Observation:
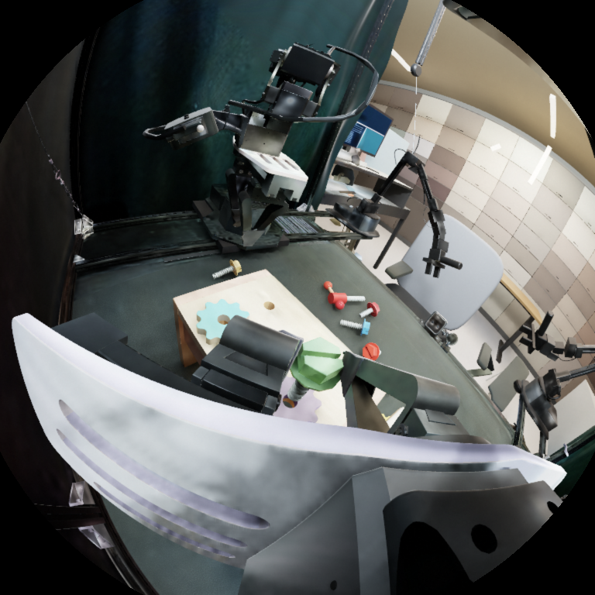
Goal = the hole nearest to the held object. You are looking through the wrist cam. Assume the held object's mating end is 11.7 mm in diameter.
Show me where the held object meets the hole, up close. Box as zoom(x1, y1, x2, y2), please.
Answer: zoom(250, 350, 350, 450)
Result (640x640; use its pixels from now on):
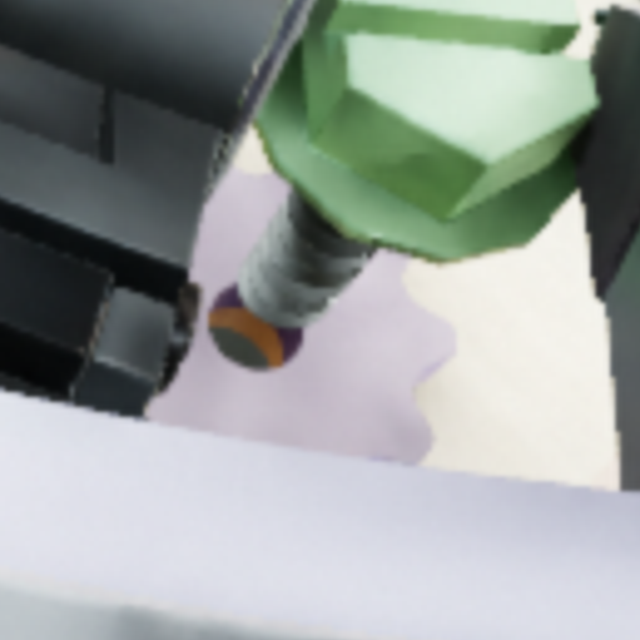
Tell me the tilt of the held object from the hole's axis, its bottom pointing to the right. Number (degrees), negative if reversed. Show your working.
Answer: Bottom at (277, 289)
50 mm back along its center line: (430, 75)
If it were straight, that would be at (432, 82)
The difference has a component of 1.4 px to the left
At about 10.02 px/mm, that's 1.4 / 10.02 = 0.1 mm
Its top leans asin(0.1 / 50) = 0° that way
So: 0
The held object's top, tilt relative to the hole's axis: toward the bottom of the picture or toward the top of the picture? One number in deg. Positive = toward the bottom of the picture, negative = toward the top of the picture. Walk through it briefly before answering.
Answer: Bottom at (277, 289)
50 mm back along its center line: (430, 75)
If it were straight, that would be at (432, 82)
The difference has a component of 6.5 px toward the top of the picture
At about 8.92 px/mm, that's 6.5 / 8.92 = 0.7 mm
Its top leans asin(0.7 / 50) = 1° that way, so its bottom points toward the bottom of the picture
So: -1
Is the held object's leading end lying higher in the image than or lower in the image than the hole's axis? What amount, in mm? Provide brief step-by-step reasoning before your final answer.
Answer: Bottom at (277, 289), hole at (256, 325)
Gap along the axis ≈ 5.8 mm
Pushed straight in, it lands at (263, 306)
Its miss has a component of 19.5 px toward the top of the picture
Scale that way ≈ 7.3 px/mm
Offset = 19.5 / 7.3 = 2.7 mm
So: 2.7 mm higher
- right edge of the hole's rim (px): (303, 331)
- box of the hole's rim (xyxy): [208, 281, 303, 370]
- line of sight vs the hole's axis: 27°
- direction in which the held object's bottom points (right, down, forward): [-0.30, 0.72, 0.62]
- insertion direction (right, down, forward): [-0.30, 0.71, 0.63]
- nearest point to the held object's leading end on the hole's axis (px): (269, 308)
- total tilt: 1°
